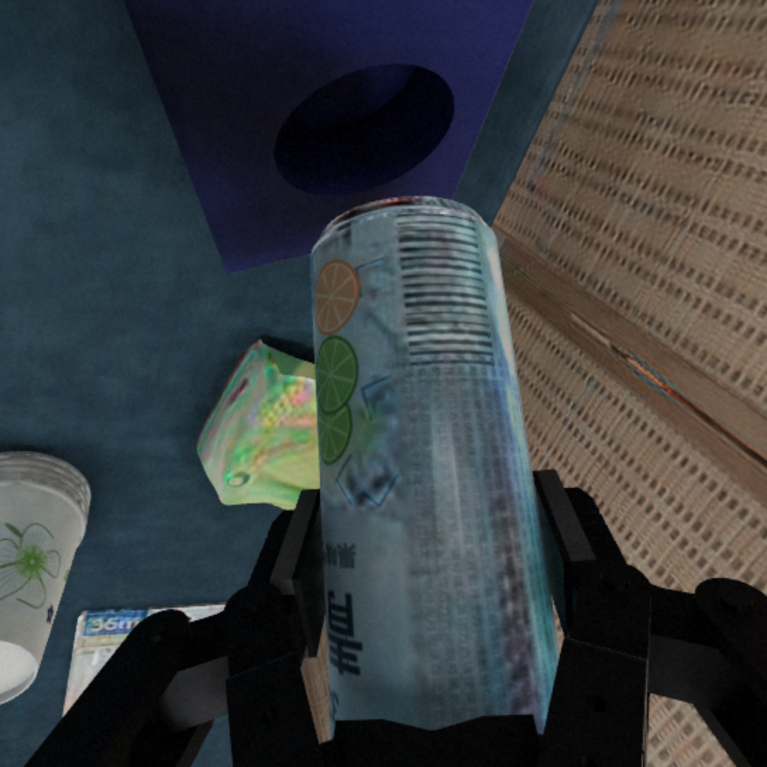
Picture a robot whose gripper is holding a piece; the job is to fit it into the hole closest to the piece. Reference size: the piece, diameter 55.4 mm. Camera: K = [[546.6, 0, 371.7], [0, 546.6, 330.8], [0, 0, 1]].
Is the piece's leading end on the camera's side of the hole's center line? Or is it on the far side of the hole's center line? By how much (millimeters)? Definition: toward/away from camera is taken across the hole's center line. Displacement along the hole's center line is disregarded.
4.2 mm to the far side

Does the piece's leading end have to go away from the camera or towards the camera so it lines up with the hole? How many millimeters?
4.2 mm towards

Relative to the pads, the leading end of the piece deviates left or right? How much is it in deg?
0°

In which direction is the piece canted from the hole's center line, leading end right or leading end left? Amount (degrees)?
14° right
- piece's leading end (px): [401, 238]
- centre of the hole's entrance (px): [365, 139]
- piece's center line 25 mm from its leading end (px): [408, 316]
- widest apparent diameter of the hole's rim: 191 px
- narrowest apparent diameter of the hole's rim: 115 px
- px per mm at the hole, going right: 3.2
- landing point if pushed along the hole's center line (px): [366, 147]
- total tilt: 14°
